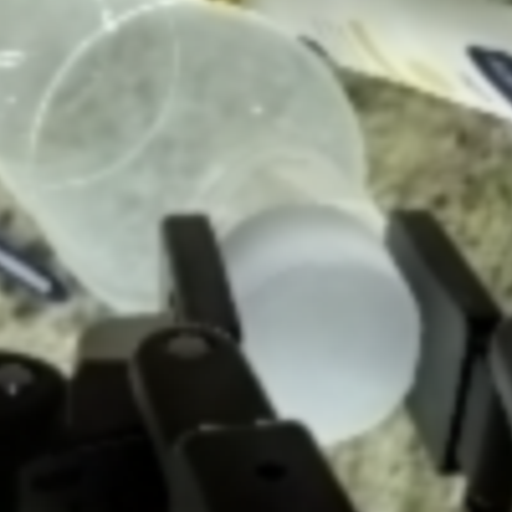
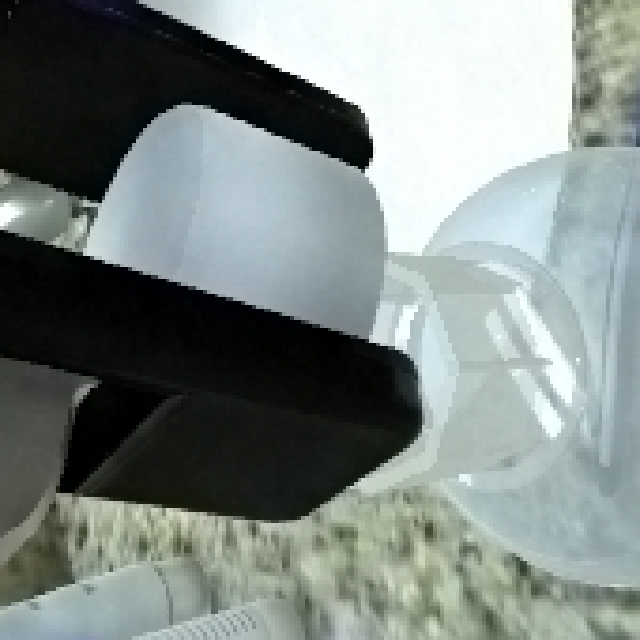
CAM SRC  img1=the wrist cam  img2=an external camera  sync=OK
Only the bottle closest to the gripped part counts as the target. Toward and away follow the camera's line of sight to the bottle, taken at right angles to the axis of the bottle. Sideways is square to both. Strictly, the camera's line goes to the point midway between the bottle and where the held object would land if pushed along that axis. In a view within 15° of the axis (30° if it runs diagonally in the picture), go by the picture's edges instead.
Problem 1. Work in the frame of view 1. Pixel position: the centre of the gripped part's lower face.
[295, 295]
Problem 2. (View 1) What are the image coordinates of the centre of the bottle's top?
[333, 270]
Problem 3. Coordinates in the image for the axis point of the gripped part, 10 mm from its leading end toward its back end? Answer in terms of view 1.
[309, 328]
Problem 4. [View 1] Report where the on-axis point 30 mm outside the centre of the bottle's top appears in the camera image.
[444, 358]
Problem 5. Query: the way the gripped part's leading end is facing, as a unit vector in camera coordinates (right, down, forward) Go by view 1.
[0.04, -0.37, 0.93]
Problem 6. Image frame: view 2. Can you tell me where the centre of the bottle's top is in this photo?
[364, 369]
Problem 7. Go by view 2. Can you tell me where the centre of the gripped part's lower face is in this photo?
[300, 298]
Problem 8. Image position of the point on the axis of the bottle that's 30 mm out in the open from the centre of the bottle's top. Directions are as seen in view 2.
[66, 382]
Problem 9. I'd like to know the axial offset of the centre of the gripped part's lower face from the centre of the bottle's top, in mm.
4.3
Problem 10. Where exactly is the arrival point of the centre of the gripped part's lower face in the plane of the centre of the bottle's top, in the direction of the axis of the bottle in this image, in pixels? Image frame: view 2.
[332, 300]
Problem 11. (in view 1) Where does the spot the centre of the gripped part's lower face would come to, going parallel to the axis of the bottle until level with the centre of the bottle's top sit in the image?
[282, 283]
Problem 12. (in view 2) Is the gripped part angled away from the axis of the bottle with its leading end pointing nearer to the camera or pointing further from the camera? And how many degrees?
10° nearer
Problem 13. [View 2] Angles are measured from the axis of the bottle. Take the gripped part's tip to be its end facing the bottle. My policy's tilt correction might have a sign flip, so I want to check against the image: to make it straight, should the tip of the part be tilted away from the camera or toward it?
The tip should be tilted away from the camera.
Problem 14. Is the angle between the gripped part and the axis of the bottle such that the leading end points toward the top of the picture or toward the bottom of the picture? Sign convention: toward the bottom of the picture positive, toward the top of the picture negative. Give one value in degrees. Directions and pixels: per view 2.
13
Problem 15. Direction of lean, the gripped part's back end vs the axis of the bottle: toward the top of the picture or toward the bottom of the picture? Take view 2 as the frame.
Up
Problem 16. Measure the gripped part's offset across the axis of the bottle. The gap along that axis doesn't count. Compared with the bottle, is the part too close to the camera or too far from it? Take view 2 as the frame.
Too far
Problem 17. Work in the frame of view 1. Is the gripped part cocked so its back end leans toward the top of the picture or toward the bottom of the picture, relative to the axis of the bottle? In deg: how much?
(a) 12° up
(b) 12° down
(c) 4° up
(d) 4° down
b
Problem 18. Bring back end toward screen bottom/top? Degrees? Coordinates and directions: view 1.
Toward screen top, 12°
